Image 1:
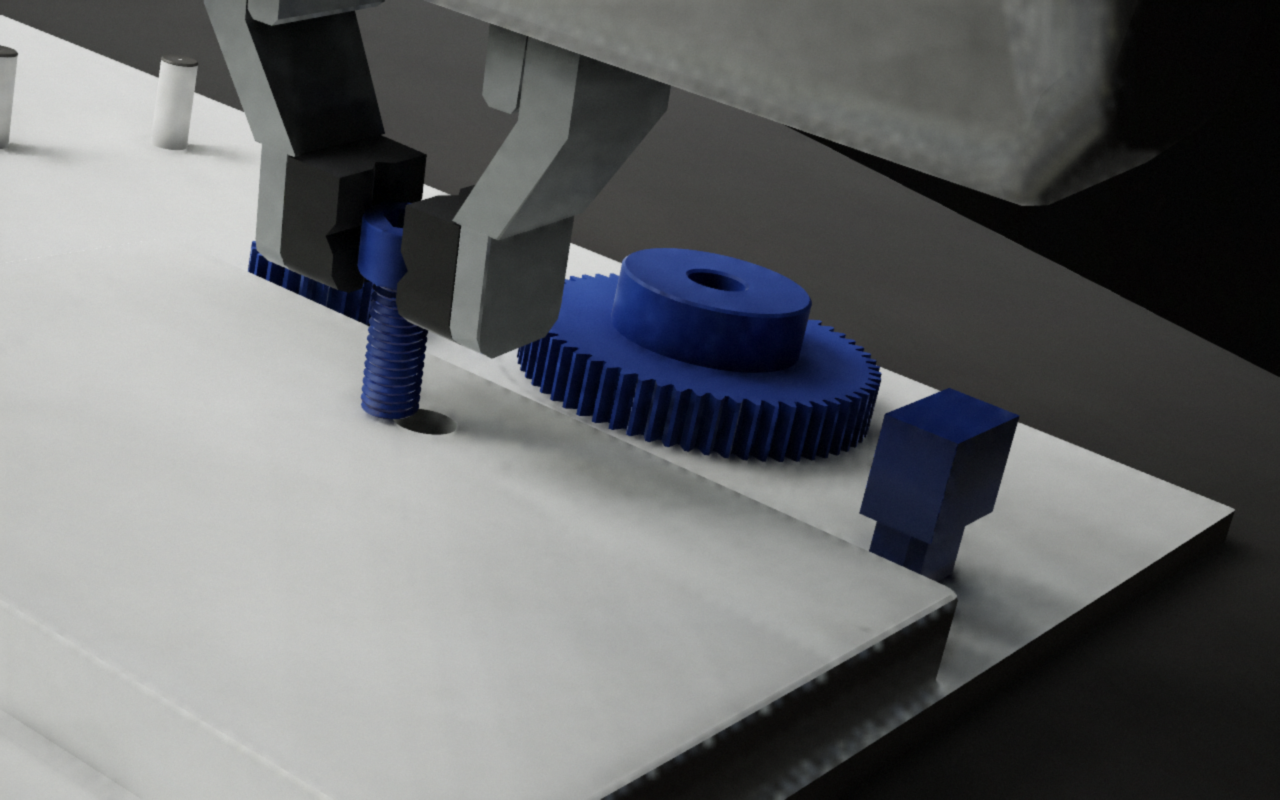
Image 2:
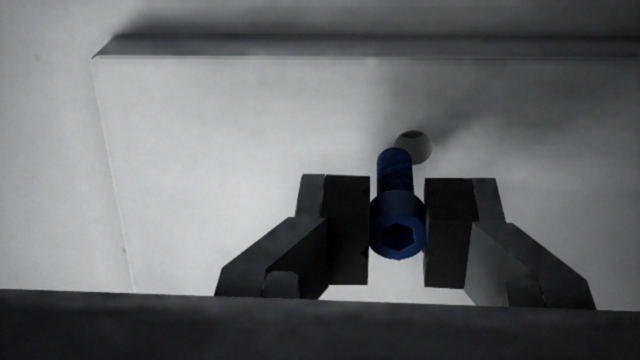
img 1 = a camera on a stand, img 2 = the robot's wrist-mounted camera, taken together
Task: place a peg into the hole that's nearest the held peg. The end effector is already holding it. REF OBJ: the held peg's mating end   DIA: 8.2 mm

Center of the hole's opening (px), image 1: (424, 420)
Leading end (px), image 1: (389, 406)
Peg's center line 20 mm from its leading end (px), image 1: (404, 275)
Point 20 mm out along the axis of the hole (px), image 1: (448, 287)
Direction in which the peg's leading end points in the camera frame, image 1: [-0.15, 0.89, 0.43]
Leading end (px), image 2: (394, 160)
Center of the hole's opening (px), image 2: (413, 148)
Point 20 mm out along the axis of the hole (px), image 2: (416, 190)
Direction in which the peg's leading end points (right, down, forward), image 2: [0.06, -0.58, 0.81]
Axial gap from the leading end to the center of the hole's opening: 1.1 mm
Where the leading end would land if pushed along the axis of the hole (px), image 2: (394, 158)
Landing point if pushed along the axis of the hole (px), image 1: (388, 413)

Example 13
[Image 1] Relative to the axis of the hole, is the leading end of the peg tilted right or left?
Right

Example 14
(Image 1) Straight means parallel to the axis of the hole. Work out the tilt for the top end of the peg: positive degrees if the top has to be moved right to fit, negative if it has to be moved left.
+3°

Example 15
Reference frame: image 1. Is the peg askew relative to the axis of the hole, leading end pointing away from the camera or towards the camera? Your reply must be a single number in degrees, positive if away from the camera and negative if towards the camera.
+5
